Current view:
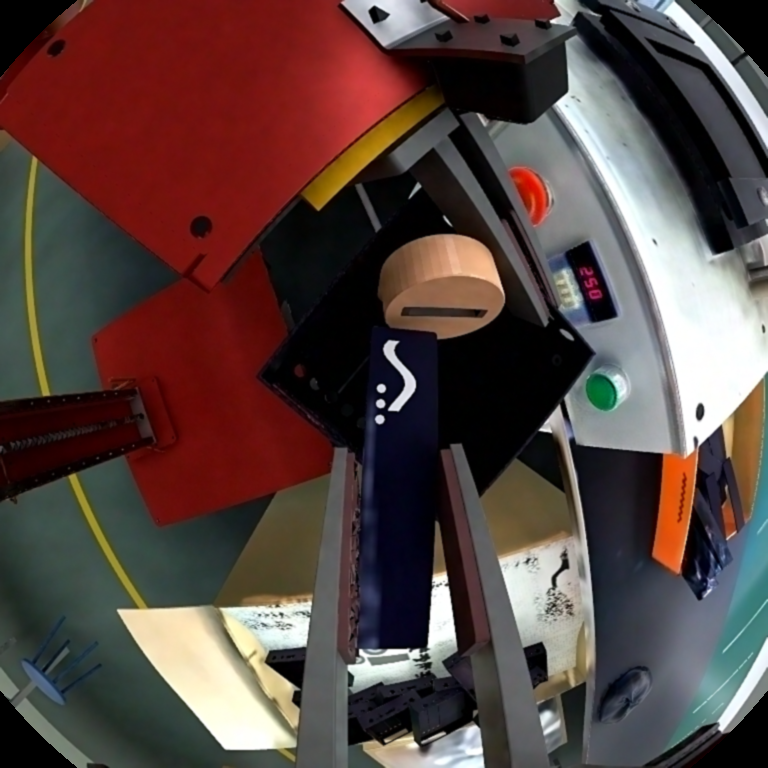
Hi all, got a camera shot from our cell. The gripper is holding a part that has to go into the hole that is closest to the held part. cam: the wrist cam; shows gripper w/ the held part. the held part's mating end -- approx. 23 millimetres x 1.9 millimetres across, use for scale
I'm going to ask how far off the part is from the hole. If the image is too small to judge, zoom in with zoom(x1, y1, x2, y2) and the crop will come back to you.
zoom(240, 270, 580, 610)
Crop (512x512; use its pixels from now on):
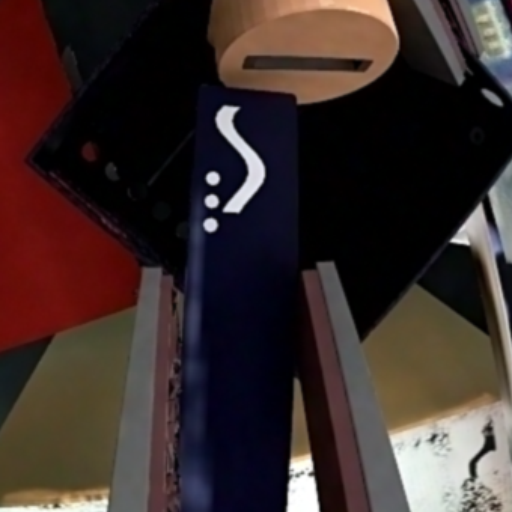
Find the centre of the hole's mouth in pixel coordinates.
x=309, y=63
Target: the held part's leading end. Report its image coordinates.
x=247, y=89
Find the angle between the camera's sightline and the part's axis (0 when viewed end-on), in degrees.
63
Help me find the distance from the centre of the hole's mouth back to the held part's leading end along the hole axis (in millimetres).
5
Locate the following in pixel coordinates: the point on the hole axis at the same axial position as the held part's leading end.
x=313, y=82
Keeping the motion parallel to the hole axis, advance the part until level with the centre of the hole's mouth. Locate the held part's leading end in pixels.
x=245, y=71
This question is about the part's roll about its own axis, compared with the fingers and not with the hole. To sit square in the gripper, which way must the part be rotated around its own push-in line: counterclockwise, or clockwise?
It must be rotated counterclockwise, by 5 degrees.
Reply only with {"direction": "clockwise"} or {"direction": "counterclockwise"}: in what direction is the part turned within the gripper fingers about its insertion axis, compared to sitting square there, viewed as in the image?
{"direction": "clockwise"}
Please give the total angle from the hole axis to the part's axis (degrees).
7
